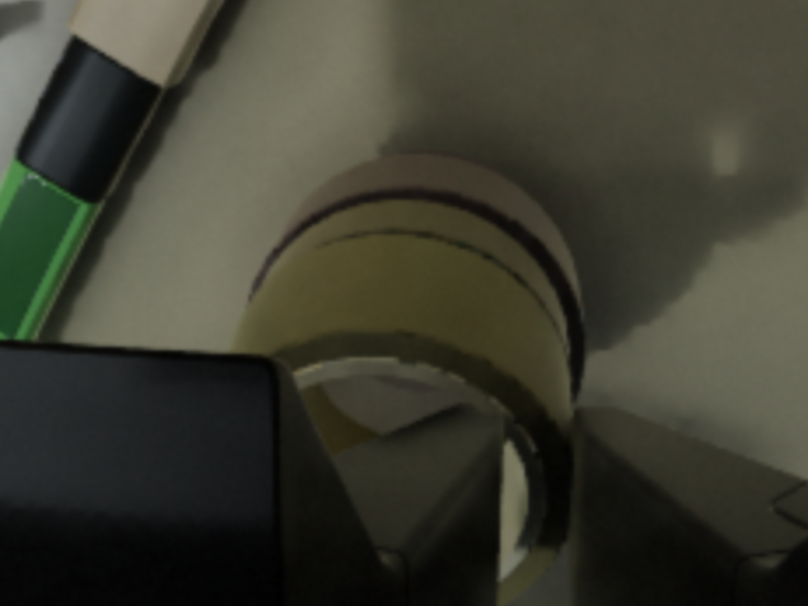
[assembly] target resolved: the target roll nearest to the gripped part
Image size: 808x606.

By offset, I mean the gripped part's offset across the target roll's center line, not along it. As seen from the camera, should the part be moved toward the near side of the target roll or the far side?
far
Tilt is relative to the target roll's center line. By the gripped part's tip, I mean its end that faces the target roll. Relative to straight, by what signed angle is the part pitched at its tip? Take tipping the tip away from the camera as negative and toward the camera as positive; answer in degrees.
+6.8°
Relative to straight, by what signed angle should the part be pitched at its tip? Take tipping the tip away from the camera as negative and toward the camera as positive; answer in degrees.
-6.8°
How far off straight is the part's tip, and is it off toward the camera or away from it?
6.8°, toward the camera
